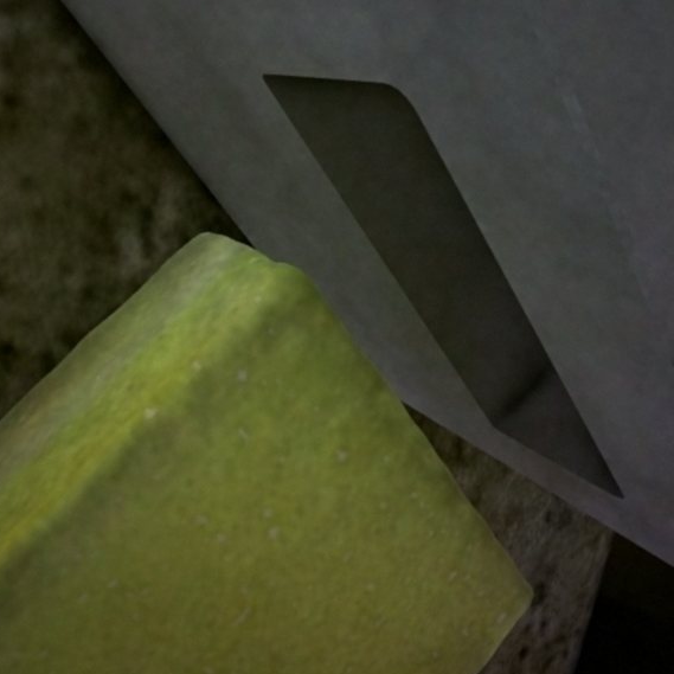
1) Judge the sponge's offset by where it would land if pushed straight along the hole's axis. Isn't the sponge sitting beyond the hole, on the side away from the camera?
Yes
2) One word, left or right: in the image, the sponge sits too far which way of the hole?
right
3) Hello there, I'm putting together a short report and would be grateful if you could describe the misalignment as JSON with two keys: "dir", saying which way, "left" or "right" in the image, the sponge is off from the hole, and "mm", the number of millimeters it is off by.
{"dir": "right", "mm": 3.4}
